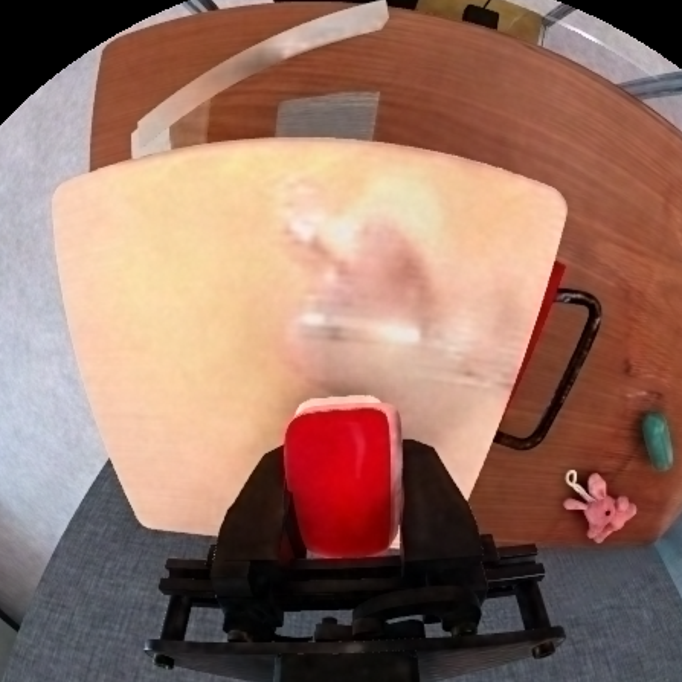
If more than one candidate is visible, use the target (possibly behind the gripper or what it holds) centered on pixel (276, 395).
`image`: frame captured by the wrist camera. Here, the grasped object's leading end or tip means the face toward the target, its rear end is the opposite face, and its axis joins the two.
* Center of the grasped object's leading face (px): (345, 458)
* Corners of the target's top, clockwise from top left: (49, 186), (574, 195), (446, 550), (141, 529)
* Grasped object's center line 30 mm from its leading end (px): (343, 521)
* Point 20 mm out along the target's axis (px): (264, 431)
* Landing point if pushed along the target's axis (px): (345, 446)
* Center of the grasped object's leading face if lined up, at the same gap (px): (273, 405)
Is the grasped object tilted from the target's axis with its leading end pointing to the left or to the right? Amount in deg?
Right, 1°
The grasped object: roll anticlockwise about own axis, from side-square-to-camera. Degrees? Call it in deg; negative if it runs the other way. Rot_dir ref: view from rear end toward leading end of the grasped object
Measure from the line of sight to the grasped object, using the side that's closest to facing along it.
6
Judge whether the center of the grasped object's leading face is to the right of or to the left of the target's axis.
Right
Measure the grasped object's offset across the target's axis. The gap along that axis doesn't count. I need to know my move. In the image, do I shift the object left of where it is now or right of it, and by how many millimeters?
Left of it, 25.7 mm
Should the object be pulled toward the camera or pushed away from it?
pulled
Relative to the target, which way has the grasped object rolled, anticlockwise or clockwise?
Anticlockwise
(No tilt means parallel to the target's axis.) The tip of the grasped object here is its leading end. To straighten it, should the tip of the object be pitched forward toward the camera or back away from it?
The tip should be pitched forward toward the camera.
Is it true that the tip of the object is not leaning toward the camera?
Yes
